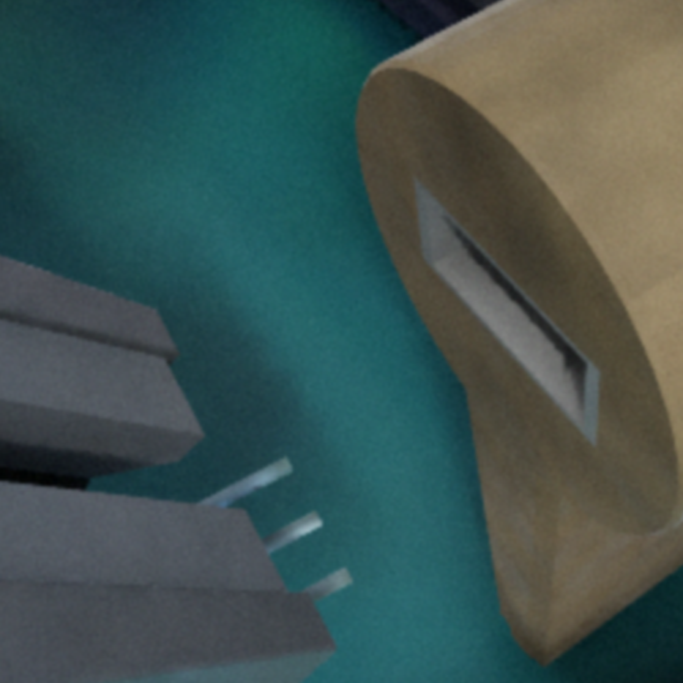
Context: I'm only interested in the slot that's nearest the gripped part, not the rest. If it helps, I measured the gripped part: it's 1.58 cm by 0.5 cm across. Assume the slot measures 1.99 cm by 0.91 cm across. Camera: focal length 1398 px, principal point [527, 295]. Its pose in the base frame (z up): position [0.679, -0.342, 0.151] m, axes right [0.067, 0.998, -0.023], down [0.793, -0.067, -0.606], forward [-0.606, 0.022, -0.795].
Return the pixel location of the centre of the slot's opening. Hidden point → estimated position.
[503, 310]
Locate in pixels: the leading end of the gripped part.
[318, 517]
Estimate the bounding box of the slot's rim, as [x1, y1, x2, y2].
[424, 192, 586, 430]
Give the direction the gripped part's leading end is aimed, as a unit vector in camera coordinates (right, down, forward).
[0.86, -0.44, 0.24]
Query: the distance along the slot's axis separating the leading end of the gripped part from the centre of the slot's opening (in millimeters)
18 mm
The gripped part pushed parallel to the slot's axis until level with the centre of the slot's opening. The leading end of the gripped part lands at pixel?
[504, 397]
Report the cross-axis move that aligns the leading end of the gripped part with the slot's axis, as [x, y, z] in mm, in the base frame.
[0.6, 0.4, 13.1]
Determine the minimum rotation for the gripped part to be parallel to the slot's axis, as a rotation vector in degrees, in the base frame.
[-3, -2, 7]
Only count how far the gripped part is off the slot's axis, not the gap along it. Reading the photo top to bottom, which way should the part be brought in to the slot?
Toward the top
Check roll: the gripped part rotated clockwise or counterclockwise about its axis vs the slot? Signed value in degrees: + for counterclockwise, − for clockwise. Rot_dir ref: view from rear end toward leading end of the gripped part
-4
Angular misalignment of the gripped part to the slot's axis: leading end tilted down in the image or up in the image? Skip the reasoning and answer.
down
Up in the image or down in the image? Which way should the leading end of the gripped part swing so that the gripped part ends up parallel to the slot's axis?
up
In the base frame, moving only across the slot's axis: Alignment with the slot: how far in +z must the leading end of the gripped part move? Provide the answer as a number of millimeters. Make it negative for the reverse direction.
13
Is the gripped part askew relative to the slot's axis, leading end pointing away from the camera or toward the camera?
toward
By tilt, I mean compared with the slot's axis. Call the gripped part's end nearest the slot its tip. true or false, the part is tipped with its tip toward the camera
true
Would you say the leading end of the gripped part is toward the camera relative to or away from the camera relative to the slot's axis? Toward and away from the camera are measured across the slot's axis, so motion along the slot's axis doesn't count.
away
